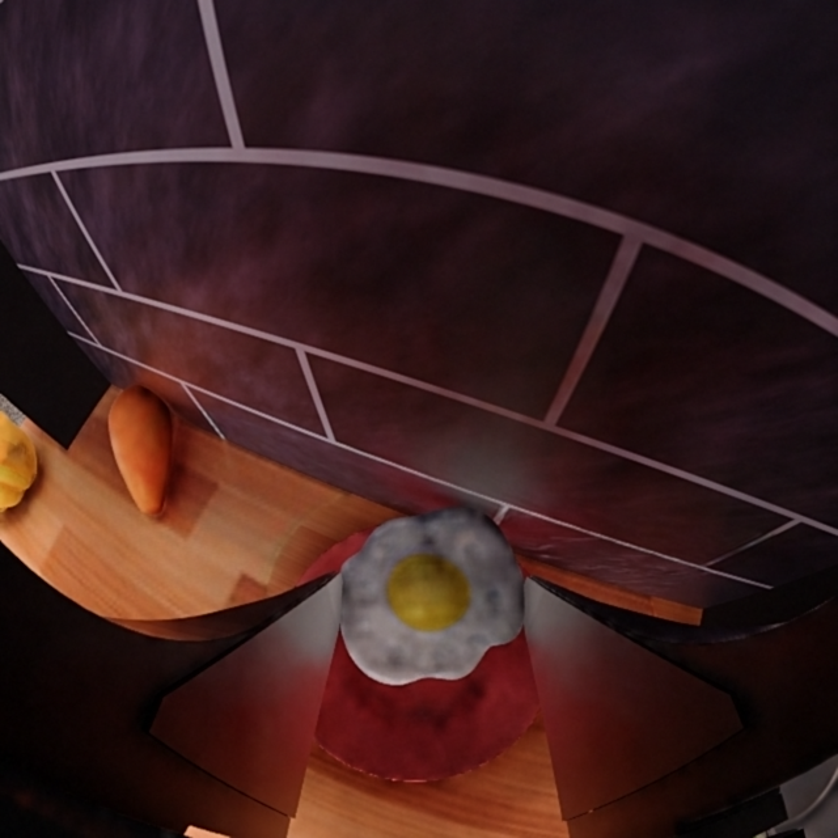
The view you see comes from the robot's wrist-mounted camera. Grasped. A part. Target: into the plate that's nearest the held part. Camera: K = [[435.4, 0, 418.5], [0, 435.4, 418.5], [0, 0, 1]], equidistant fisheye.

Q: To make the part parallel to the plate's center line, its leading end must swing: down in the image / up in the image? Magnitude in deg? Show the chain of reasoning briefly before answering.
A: Leading end at [429, 595]
10 mm back along its center line: [430, 591]
If it were straight, that would be at [430, 590]
The difference has a component of 0.4 px down in the image
At about 3.44 px/mm, that's 0.4 / 3.44 = 0.1 mm
Its tail end leans asin(0.1 / 10) = 1° that way, so its leading end points up in the image
So: Down, 1°
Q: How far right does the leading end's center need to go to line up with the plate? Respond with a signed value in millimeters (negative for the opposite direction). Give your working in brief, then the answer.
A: Leading end at [429, 595], plate at [419, 652]
Gap along the axis ≈ 19.4 mm
Pushed straight in, it lands at [428, 601]
Its miss has a component of 9.4 px right
Scale that way ≈ 2.94 px/mm
Offset = 9.4 / 2.94 = 3.2 mm
So: -3.2
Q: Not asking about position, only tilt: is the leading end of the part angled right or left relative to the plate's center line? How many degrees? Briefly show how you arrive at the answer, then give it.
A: Leading end at [429, 595]
10 mm back along its center line: [430, 591]
If it were straight, that would be at [430, 590]
The difference has a component of 0.1 px left
At about 3.57 px/mm, that's 0.1 / 3.57 = 0.0 mm
Its tail end leans asin(0.0 / 10) = 0° that way
So: 0°
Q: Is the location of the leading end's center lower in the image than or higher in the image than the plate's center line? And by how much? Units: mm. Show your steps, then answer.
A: Leading end at [429, 595], plate at [419, 652]
Gap along the axis ≈ 19.4 mm
Pushed straight in, it lands at [428, 601]
Its miss has a component of 51.1 px up in the image
Scale that way ≈ 2.83 px/mm
Offset = 51.1 / 2.83 = 18.1 mm
So: Higher, 18.1 mm
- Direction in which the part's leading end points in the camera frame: [0.00, 0.49, 0.87]
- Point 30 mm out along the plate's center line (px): [419, 653]
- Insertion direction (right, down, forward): [0.00, 0.50, 0.86]
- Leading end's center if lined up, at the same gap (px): [419, 653]
